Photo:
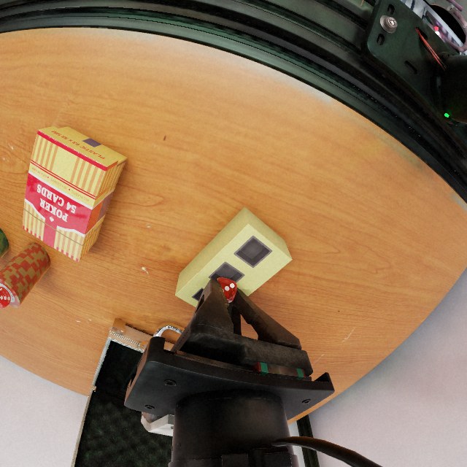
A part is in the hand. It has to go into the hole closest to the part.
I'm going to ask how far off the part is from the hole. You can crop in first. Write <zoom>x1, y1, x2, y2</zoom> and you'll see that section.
<zoom>180, 230, 280, 330</zoom>
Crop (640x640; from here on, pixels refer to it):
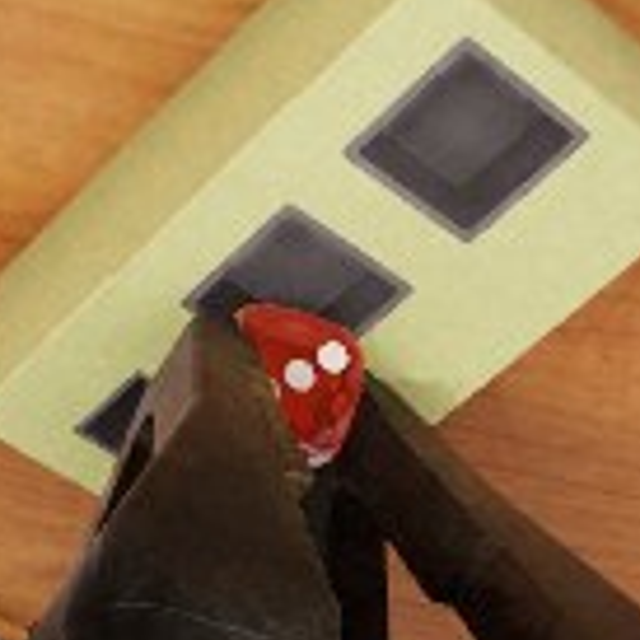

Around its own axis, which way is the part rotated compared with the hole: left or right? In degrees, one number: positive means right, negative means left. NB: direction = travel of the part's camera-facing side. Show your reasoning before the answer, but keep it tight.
Across its leading end, its midline runs from (238, 308) to (355, 346)
Matched to the hole, that would run from (248, 304) to (345, 349)
So it's rolled about 21° left
So: -21

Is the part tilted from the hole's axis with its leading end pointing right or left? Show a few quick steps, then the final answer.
Leading end at (297, 327)
10 mm back along its center line: (277, 402)
If it were straight, that would be at (299, 381)
The difference has a component of 22.8 px left
At about 8.2 px/mm, that's 22.8 / 8.2 = 2.8 mm
Its rear end leans asin(2.8 / 10) = 16° that way, so its leading end points right
So: right

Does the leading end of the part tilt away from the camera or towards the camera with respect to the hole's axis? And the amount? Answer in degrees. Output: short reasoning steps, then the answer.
If it were straight, the part would be seen about 41° from end-on
It's seen about 74° from end-on
Its rear end leans 74 - 41 = 33° away from the camera, so its leading end points towards the camera
So: towards, 33 degrees
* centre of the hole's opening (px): (297, 297)
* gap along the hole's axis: 5.7 mm
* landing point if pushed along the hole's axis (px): (296, 299)
